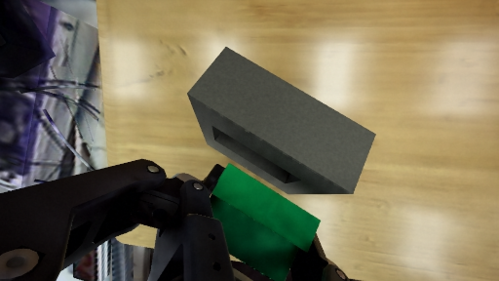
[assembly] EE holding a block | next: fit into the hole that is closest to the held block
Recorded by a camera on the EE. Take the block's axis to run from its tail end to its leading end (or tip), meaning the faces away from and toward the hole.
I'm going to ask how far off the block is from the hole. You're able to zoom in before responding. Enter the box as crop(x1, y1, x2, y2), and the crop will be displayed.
crop(150, 1, 430, 281)
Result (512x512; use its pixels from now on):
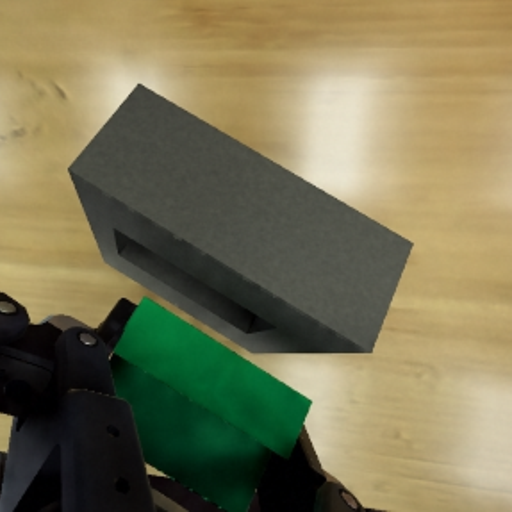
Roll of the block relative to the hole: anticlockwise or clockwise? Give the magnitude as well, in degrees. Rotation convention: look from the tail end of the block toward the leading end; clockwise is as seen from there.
clockwise, 5°
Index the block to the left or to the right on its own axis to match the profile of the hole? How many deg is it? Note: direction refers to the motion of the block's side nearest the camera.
left, 5°
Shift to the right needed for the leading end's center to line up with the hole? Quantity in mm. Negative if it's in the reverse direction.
-21
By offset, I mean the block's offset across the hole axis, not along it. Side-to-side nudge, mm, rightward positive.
-21 mm
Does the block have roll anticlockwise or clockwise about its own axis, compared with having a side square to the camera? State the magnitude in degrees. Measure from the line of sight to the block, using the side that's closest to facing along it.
clockwise, 15°
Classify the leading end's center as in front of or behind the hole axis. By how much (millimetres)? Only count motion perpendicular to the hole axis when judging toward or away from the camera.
Can't tell exactly from this view: somewhere between 13 mm in front and 0 mm. A closer look or another angle would help.
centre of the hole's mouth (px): (187, 286)
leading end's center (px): (215, 348)
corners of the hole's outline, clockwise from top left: (112, 227), (277, 328), (246, 334), (118, 255)
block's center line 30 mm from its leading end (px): (172, 429)
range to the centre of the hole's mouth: 13.7 cm
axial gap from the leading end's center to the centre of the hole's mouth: 16 mm
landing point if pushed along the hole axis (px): (236, 309)
